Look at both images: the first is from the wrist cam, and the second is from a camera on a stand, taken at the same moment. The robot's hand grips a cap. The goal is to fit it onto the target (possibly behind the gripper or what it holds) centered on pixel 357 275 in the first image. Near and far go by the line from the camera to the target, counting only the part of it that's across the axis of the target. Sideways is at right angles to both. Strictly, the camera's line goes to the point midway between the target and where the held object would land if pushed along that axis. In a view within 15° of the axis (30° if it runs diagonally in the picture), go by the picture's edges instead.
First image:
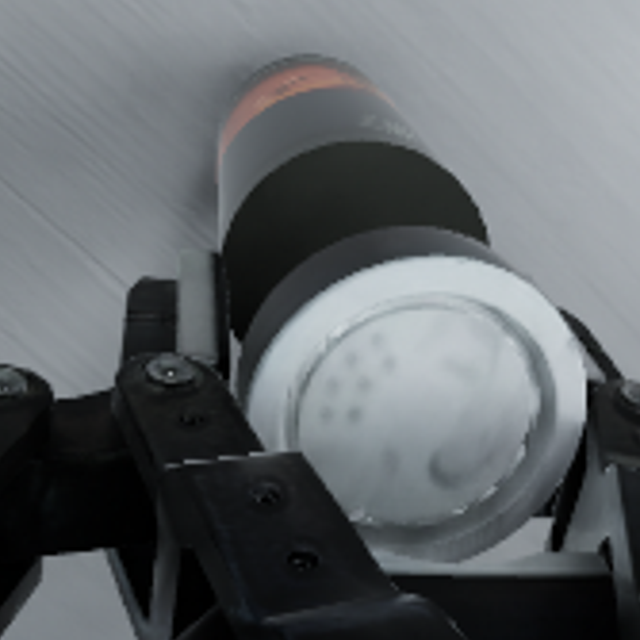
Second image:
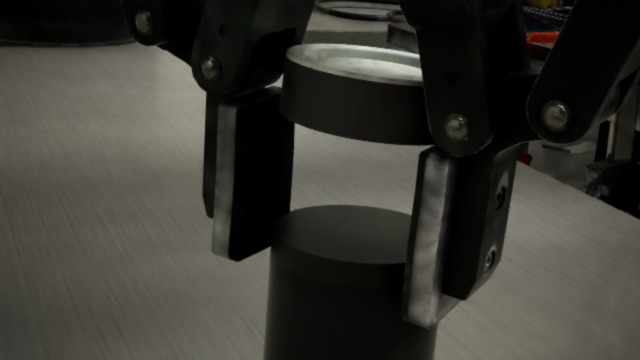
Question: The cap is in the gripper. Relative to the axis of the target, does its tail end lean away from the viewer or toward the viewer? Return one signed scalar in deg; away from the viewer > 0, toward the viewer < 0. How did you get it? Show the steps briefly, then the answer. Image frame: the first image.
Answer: If it were straight, the cap would be seen about 28° from end-on
It's seen about 28° from end-on
Its tail end leans 28 - 28 = 0°
=> 0
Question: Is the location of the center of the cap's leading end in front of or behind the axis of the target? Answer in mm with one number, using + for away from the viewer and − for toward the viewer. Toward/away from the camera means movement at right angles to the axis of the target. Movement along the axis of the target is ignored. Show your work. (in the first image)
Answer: The first image: leading end at [398, 382], target at [357, 275]
The second image: leading end at [371, 120], target at [359, 231]
Let g be the gap along the axis, d the offset away from the first image's camera, and s the offset to the right in the first image
s ≈ 0.7 mm
In the first image it looks 14.2 mm out along the axis: 0.37 g + 0.93 d - 0.01 s = 14.2
In the second image it looks 24.3 mm out along the axis: 0.95 g - 0.32 d - 0.01 s = 24.3
Solving: g = 27.1 mm, d = 4.5 mm
=> 4.5
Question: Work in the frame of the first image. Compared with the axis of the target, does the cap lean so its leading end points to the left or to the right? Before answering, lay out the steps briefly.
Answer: Leading end at [398, 382]
10 mm back along its center line: [415, 418]
If it were straight, that would be at [410, 420]
The difference has a component of 4.8 px to the right
At about 8.68 px/mm, that's 4.8 / 8.68 = 0.6 mm
Its tail end leans asin(0.6 / 10) = 3° that way, so its leading end points to the left
=> left
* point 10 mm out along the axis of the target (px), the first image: [365, 301]
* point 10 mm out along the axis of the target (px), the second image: [363, 189]
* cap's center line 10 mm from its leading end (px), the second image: [378, 74]
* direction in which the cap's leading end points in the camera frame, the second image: [-0.12, 0.95, 0.28]
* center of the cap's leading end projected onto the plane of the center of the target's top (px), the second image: [361, 238]
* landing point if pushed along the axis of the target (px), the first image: [370, 301]
